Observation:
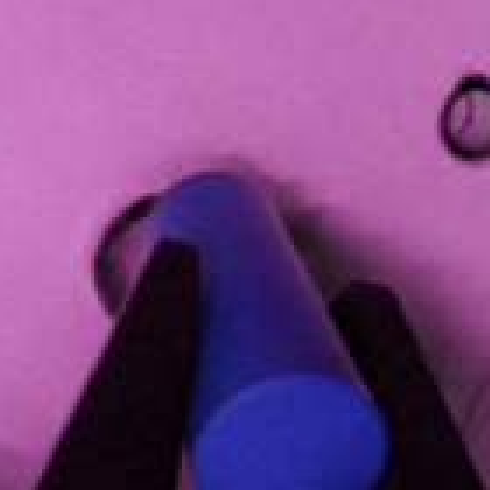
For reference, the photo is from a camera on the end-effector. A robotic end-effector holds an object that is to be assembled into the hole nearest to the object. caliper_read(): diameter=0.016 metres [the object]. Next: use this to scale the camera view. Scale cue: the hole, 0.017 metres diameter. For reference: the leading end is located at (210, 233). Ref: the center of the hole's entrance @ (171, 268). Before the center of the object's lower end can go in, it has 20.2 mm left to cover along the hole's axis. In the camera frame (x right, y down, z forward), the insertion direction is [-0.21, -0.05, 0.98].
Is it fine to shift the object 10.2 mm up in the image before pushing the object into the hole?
Not yet. That move goes the wrong way. Tilt the object's rear end 8° right and 8° up in the image, pivoting on its leading end. Move the object 10.2 mm down in the image. Then push it straight in.
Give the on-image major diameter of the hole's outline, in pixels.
125 px
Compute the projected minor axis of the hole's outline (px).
115 px
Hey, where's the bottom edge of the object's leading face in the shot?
(208, 294)
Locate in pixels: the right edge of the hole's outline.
(232, 264)
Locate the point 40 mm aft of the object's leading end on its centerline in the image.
(271, 404)
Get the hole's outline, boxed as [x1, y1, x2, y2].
[110, 209, 231, 327]
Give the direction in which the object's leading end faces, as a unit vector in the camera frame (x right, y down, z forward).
[-0.06, -0.18, 0.98]
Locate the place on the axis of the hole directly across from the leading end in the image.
(212, 314)
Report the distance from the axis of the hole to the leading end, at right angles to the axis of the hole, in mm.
10.2 mm
